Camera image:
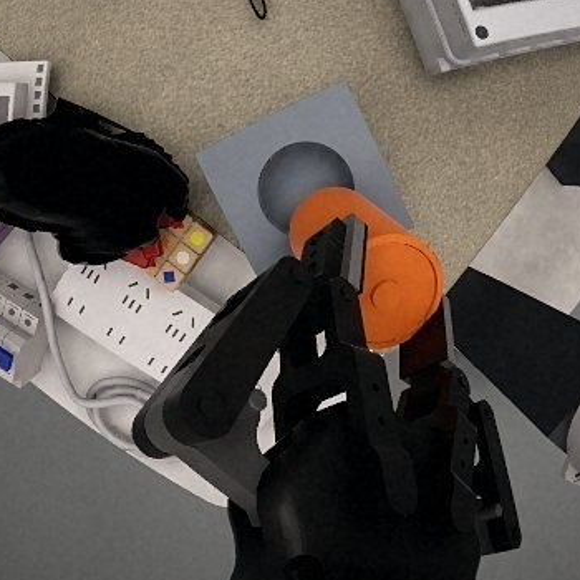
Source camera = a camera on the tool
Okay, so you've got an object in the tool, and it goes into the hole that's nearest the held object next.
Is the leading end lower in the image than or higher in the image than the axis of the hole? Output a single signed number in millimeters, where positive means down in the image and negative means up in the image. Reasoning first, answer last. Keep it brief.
Leading end at (333, 230), hole at (306, 190)
Gap along the axis ≈ 6.1 mm
Pushed straight in, it lands at (332, 229)
Its miss has a component of 40.1 px down in the image
Scale that way ≈ 1.83 px/mm
Offset = 40.1 / 1.83 = 21.9 mm
=> 21.9
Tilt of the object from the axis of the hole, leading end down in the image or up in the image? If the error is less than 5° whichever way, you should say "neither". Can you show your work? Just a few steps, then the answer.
Leading end at (333, 230)
50 mm back along its center line: (362, 265)
If it were straight, that would be at (346, 244)
The difference has a component of 22.5 px down in the image
At about 2.29 px/mm, that's 22.5 / 2.29 = 9.8 mm
Its tail end leans asin(9.8 / 50) = 11° that way, so its leading end points up in the image
=> Up
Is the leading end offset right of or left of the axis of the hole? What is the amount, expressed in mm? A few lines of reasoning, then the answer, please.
Leading end at (333, 230), hole at (306, 190)
Gap along the axis ≈ 6.1 mm
Pushed straight in, it lands at (332, 229)
Its miss has a component of 25.8 px right
Scale that way ≈ 1.83 px/mm
Offset = 25.8 / 1.83 = 14.1 mm
=> 14.1 mm right
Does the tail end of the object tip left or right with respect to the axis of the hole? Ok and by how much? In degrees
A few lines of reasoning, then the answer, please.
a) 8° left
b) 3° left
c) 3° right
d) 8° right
Leading end at (333, 230)
50 mm back along its center line: (362, 265)
If it were straight, that would be at (346, 244)
The difference has a component of 16.4 px right
At about 2.29 px/mm, that's 16.4 / 2.29 = 7.2 mm
Its tail end leans asin(7.2 / 50) = 8° that way, so its leading end points left
=> d
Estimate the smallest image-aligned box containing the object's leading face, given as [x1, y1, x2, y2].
[288, 186, 376, 272]
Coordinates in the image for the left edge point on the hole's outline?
(257, 190)
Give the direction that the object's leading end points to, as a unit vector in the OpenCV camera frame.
[-0.28, -0.36, 0.89]
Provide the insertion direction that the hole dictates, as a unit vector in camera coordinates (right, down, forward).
[-0.15, -0.18, 0.97]
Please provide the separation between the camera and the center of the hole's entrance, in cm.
24.6 cm
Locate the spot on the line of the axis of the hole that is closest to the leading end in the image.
(306, 190)
